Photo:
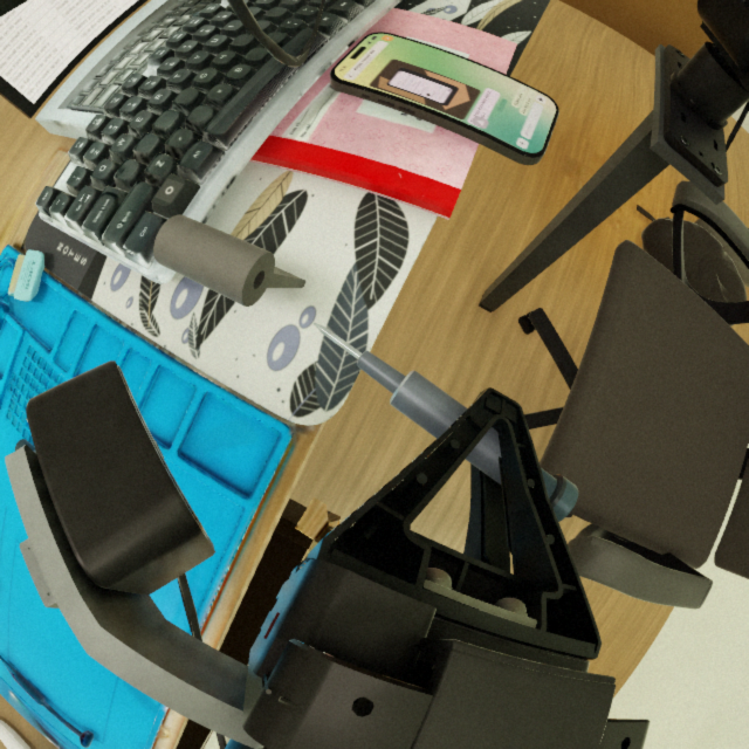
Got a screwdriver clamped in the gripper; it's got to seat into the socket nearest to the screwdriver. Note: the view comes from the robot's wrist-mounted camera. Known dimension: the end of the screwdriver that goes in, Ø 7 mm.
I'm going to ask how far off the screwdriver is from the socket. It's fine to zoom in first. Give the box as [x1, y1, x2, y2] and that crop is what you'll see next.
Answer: [170, 170, 440, 440]
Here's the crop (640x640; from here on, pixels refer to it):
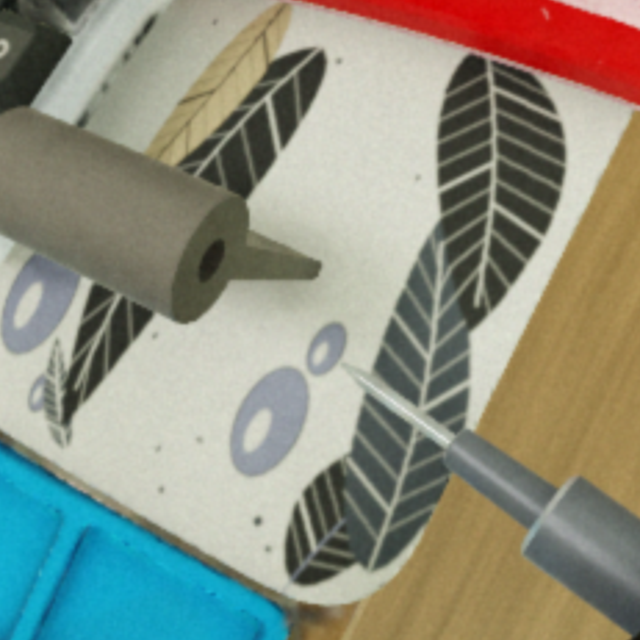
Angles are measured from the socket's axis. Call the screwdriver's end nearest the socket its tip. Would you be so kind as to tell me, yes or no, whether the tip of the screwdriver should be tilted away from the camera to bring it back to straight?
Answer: No
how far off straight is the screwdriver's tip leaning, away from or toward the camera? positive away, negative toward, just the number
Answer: +7°
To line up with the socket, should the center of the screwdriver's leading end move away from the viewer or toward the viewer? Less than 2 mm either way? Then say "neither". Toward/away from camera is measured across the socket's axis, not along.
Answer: away
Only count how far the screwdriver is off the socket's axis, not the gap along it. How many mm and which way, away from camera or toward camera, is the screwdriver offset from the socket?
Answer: 11 mm toward the camera.
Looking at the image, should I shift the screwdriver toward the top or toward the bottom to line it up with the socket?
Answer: Shift it toward the top of the image.
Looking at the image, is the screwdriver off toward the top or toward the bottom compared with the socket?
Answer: It's off toward the bottom of the image.
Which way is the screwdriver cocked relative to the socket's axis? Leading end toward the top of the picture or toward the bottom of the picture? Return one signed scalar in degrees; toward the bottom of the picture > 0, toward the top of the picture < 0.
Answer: -9
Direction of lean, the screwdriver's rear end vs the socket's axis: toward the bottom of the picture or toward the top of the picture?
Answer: down
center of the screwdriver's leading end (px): (342, 363)
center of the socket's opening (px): (211, 260)
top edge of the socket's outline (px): (222, 239)
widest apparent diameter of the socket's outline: 48 px
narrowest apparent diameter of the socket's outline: 19 px
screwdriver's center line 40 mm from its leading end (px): (570, 528)
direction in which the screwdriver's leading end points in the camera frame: [-0.80, -0.58, 0.13]
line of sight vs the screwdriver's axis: 70°
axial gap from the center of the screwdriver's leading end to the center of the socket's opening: 30 mm
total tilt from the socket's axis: 11°
